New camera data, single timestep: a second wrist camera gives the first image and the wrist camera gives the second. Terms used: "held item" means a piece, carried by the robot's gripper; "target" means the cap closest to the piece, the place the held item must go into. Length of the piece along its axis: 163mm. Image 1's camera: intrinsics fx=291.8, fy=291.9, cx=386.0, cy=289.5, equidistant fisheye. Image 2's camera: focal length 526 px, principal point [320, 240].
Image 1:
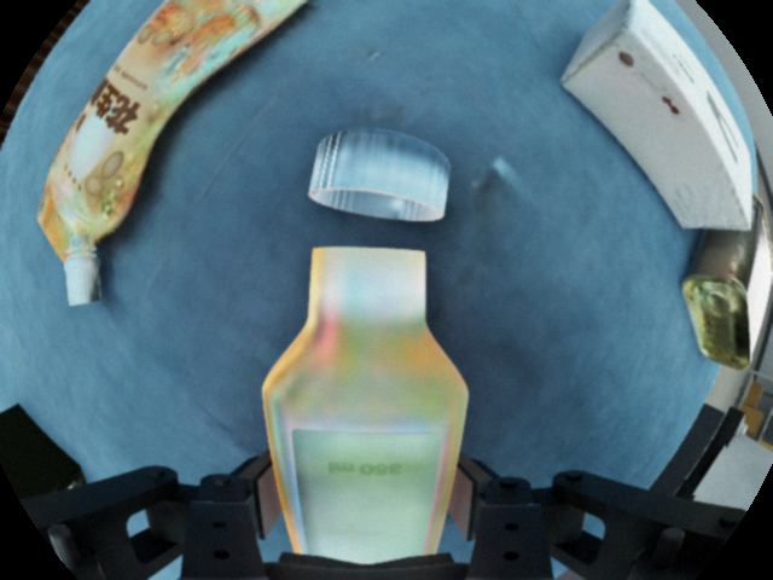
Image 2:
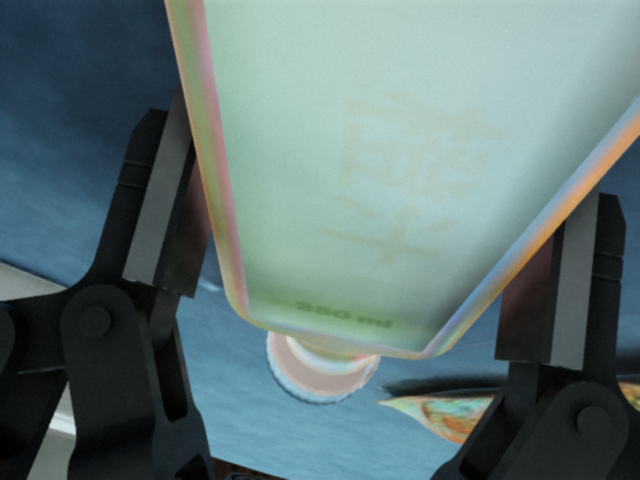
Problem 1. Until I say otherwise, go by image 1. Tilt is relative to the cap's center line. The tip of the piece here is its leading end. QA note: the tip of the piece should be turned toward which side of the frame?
Right
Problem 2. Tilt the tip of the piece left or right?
Right
